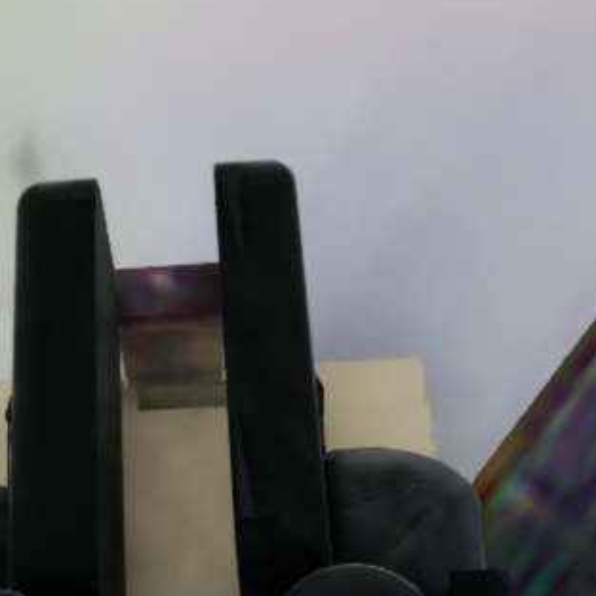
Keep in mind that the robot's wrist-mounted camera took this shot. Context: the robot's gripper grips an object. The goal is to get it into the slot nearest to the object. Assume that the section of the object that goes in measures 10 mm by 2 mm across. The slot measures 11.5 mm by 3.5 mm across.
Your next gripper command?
Swing the object's rear end 24 deg away from the viewer, pivoting on its leading end. Roll it 3 deg clockwise, as seen from its rear end. Move the object 1.6 mm to the right and 2.2 mm toward the viewer. Then slide it straight in.

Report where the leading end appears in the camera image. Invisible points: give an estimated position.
[175, 378]

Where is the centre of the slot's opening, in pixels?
[193, 396]

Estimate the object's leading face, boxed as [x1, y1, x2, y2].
[125, 366, 224, 391]

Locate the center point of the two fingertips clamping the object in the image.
[163, 234]

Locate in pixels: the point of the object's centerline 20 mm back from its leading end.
[167, 284]

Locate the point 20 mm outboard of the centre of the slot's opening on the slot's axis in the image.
[178, 234]

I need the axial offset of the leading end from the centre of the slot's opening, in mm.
0.8 mm

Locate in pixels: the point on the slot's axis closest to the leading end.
[192, 390]

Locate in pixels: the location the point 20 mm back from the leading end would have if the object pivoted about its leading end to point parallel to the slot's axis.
[159, 216]

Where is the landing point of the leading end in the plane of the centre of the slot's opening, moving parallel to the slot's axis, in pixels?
[175, 384]
